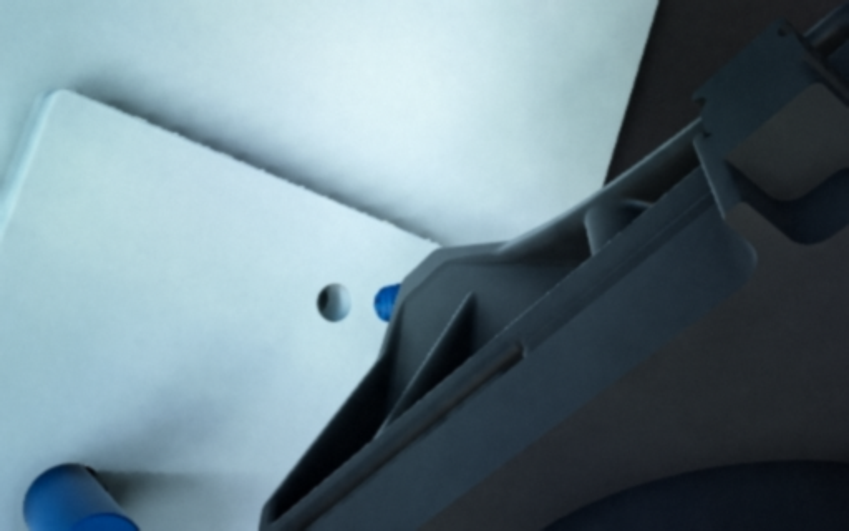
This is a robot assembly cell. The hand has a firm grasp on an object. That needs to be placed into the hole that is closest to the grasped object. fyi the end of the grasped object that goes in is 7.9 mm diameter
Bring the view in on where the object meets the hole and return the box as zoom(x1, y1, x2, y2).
zoom(280, 200, 450, 370)
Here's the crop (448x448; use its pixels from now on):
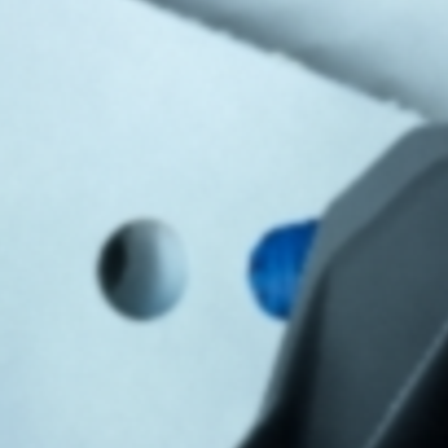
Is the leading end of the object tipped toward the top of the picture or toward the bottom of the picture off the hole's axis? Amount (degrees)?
Hard to tell from this view: somewhere between 5° down and 32° down. A closer look or another angle would help.
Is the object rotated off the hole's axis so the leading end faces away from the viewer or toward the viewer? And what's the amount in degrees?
Can't tell exactly from this view: somewhere between 13° toward and 15° away. I'd look again from closer, or from another side.
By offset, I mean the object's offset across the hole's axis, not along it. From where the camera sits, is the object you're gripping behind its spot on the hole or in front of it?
Behind
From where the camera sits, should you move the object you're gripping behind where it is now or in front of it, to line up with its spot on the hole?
In front
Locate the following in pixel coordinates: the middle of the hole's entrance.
(145, 269)
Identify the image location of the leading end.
(285, 273)
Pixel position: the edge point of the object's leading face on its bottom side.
(282, 320)
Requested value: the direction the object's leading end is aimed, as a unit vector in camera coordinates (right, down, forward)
[-0.58, 0.14, 0.80]
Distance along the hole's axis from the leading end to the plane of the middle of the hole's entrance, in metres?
0.020 m
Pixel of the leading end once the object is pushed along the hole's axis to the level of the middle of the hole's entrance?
(180, 256)
